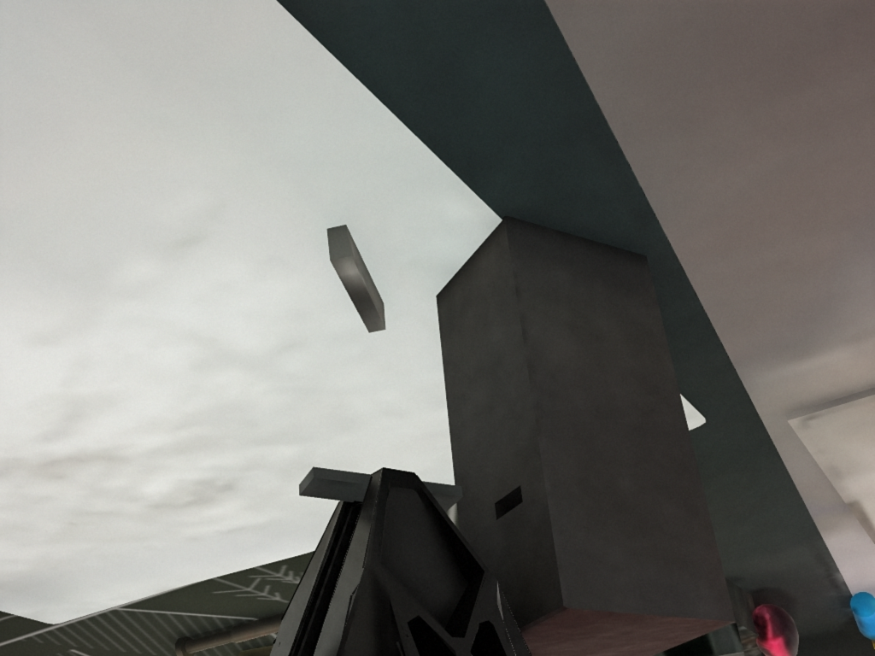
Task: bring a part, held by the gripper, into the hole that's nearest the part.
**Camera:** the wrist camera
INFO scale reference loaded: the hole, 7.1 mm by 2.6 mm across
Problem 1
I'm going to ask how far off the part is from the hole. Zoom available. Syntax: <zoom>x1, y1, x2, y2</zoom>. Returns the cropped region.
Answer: <zoom>280, 276, 660, 656</zoom>
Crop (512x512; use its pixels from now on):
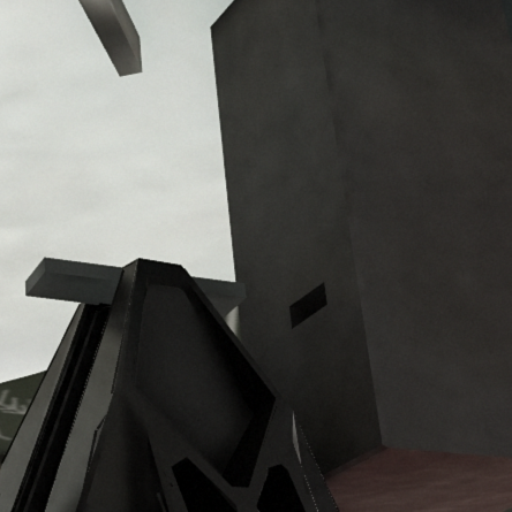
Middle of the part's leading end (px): (234, 302)
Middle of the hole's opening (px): (307, 305)
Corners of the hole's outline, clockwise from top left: (289, 306), (324, 281), (327, 304), (291, 329)
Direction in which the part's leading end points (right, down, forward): [0.87, 0.18, 0.46]
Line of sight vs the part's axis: 60°
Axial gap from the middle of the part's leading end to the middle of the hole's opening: 5.7 mm
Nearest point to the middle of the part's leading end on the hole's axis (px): (261, 299)
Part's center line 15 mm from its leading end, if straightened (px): (108, 285)
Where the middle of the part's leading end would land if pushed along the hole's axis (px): (278, 307)

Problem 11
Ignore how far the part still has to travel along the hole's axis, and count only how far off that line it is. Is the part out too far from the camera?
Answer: Yes

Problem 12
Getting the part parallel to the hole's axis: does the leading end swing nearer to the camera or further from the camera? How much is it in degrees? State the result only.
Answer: 1° nearer
